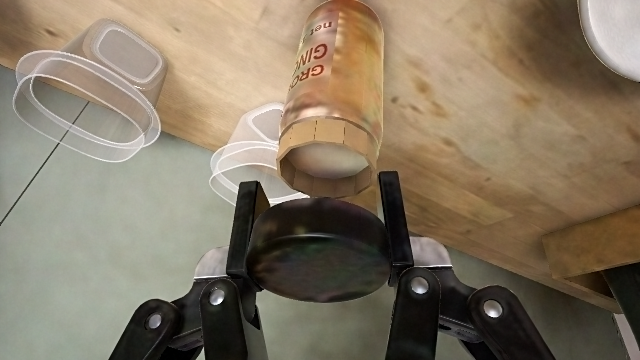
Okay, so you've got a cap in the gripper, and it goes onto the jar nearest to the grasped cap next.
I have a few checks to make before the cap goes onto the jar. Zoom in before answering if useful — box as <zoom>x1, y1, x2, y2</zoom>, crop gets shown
<zoom>240, 110, 480, 350</zoom>
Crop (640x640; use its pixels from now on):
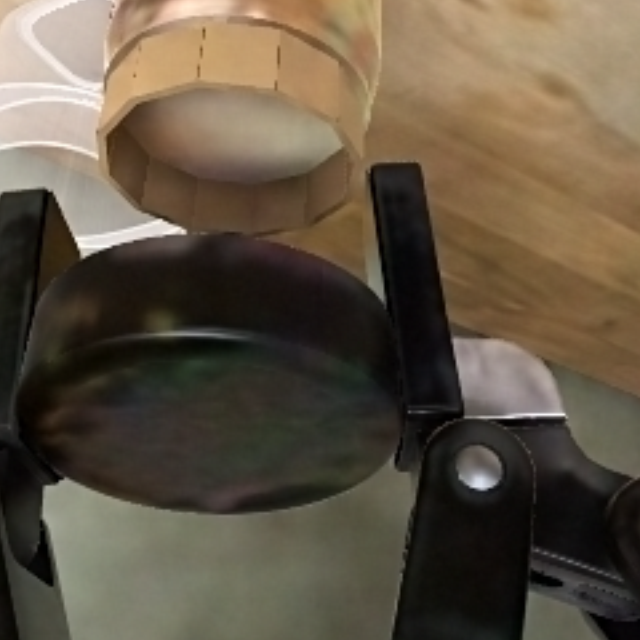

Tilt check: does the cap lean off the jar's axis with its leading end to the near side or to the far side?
far side

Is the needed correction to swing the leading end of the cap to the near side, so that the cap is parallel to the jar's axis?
yes

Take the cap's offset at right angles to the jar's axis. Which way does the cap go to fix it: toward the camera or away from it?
Away from the camera, 3.8 mm.

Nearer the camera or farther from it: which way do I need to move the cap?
Farther from it.

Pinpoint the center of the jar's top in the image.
(228, 167)

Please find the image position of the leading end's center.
(213, 339)

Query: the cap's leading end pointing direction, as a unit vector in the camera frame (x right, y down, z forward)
[0.04, -0.76, 0.65]

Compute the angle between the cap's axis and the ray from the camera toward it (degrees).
59

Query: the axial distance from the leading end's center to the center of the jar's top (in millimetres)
31.0

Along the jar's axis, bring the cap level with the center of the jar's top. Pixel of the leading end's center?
(233, 154)
